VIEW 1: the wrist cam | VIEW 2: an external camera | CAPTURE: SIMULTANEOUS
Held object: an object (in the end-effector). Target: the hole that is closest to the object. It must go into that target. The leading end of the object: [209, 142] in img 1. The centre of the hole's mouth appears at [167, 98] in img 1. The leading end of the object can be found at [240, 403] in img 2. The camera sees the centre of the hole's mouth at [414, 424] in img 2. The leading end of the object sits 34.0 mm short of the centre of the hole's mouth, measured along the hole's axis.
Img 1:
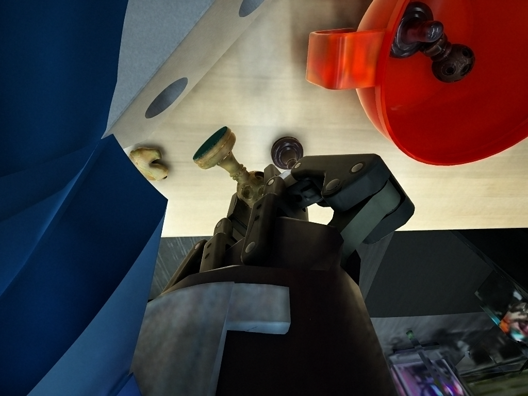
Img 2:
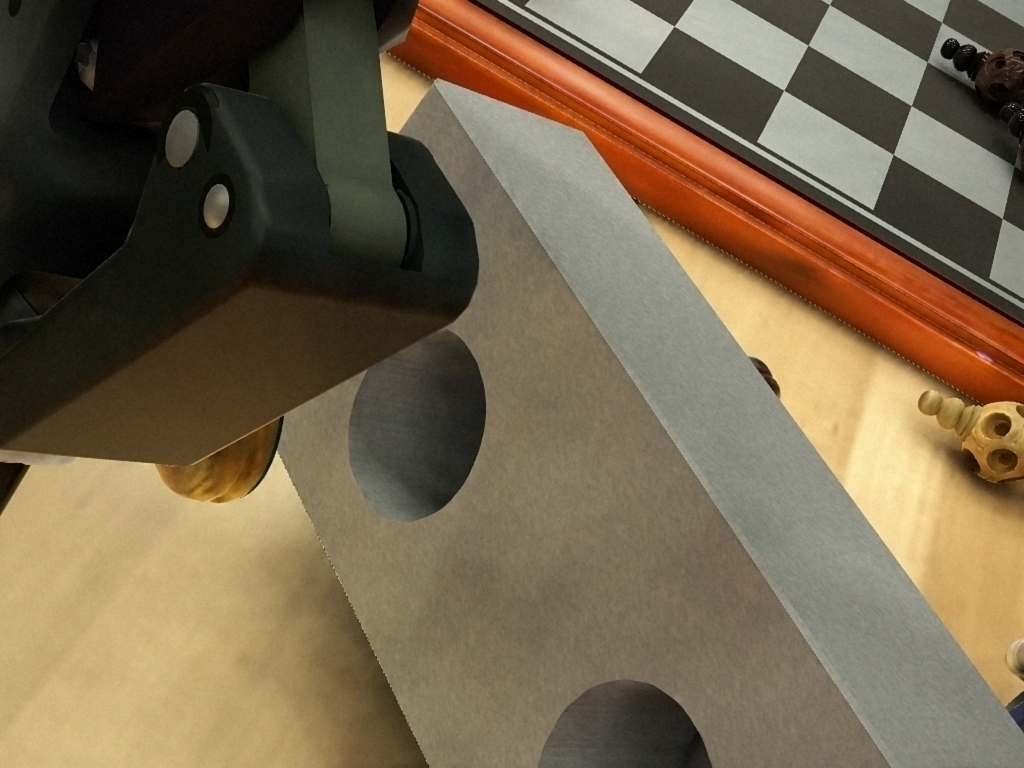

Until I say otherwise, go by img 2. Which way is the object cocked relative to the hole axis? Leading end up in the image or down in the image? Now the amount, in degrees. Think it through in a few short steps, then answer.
Leading end at [240, 403]
10 mm back along its center line: [182, 399]
If it were straight, that would be at [187, 393]
The difference has a component of 6.6 px down in the image
At about 6.52 px/mm, that's 6.6 / 6.52 = 1.0 mm
Its back end leans asin(1.0 / 10) = 6° that way, so its leading end points up in the image
=> up, 6°

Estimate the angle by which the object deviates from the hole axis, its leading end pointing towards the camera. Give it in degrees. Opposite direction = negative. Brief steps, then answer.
Leading end at [240, 403]
10 mm back along its center line: [182, 399]
If it were straight, that would be at [187, 393]
The difference has a component of 5.6 px farther from the camera
At about 3.66 px/mm, that's 5.6 / 3.66 = 1.5 mm
Its back end leans asin(1.5 / 10) = 9° that way, so its leading end points closer to the camera
=> 9
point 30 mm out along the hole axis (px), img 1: [204, 137]
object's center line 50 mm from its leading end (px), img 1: [259, 194]
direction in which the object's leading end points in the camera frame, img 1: [-0.63, -0.65, -0.43]
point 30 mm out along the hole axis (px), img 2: [272, 399]
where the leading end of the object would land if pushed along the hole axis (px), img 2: [403, 431]
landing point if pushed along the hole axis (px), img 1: [168, 99]
